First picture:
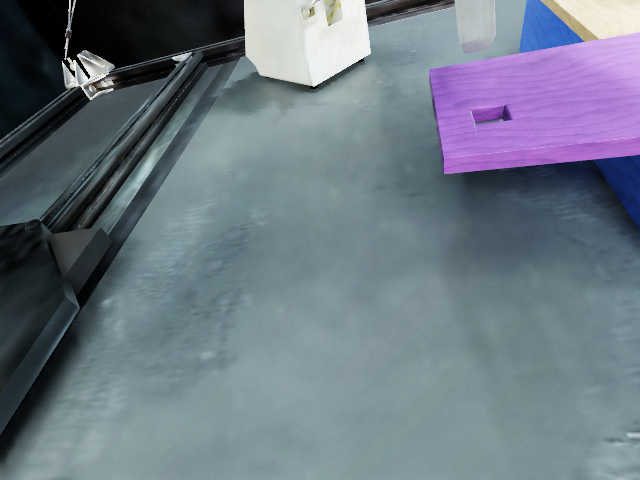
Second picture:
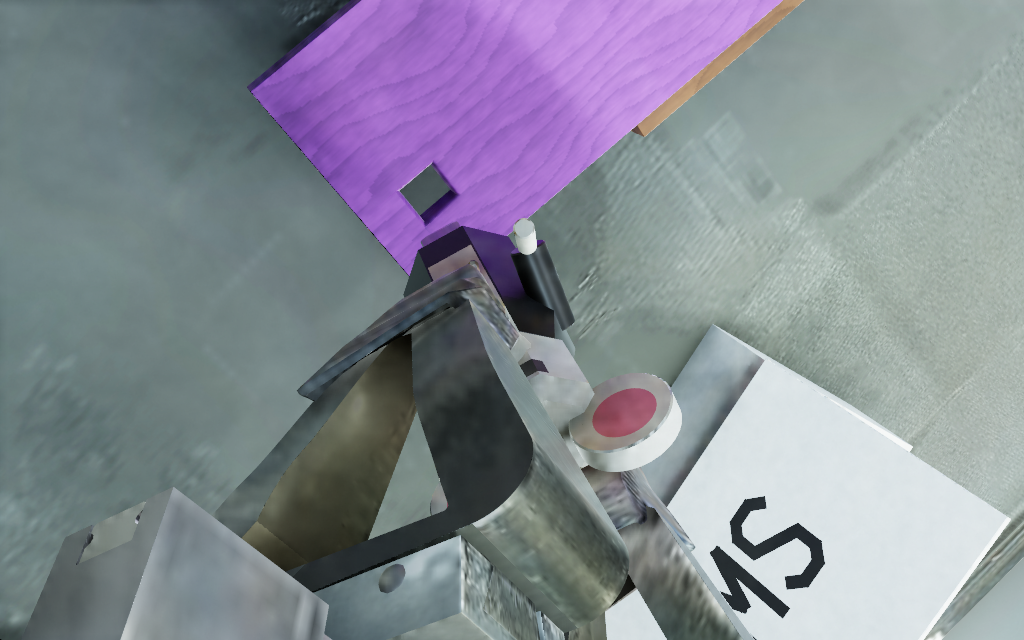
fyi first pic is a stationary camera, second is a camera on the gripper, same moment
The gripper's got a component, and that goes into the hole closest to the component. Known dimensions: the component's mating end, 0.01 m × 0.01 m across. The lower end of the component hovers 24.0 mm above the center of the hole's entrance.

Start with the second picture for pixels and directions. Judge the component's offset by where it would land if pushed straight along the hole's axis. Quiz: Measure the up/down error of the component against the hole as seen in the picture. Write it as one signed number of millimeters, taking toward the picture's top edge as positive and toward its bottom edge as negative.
-4.8 mm
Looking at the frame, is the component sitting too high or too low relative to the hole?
Too low
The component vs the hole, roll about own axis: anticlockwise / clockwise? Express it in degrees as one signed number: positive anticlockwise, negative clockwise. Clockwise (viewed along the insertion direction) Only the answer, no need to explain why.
-8
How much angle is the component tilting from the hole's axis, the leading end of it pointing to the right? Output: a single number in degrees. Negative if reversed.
7
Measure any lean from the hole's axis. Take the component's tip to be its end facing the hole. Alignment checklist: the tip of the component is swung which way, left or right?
right
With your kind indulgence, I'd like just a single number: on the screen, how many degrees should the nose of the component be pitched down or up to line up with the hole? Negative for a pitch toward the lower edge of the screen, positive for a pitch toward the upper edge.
-4°
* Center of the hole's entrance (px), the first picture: (490, 113)
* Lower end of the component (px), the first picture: (478, 46)
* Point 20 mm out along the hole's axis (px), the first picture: (497, 54)
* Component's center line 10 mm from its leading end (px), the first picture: (475, 11)
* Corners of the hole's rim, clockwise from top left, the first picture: (470, 108), (505, 103), (512, 119), (475, 124)
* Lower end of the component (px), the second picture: (444, 241)
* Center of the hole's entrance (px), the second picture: (429, 193)
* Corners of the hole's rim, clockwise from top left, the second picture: (398, 191), (433, 162), (459, 195), (425, 224)
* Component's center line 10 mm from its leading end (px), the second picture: (453, 258)
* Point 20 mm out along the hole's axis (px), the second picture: (454, 215)
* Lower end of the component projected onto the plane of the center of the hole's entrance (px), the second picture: (415, 212)
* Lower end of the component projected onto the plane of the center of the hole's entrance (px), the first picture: (473, 118)
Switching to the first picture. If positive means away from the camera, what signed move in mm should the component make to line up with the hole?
+2.7 mm
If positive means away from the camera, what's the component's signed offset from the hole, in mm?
-2.7 mm
